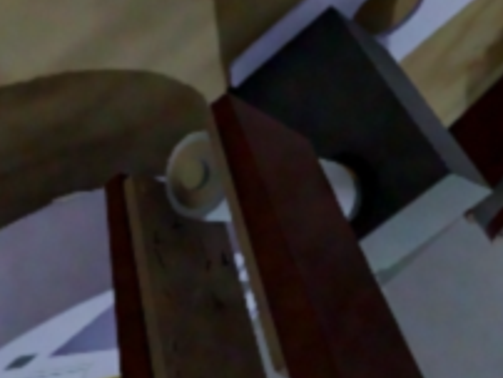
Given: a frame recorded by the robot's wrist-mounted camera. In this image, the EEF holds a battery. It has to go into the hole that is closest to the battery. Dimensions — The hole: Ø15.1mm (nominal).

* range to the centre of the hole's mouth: 15.1 cm
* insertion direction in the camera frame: [0.46, 0.28, 0.84]
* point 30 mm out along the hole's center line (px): (280, 167)
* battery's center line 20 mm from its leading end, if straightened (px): (290, 185)
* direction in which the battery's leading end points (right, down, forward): [0.48, 0.26, 0.84]
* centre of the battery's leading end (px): (333, 194)
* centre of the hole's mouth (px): (345, 184)
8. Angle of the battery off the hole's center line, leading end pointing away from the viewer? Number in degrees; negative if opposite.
-1
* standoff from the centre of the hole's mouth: 4.5 mm
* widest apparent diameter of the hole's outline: 67 px
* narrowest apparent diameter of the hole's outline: 59 px
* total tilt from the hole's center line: 2°
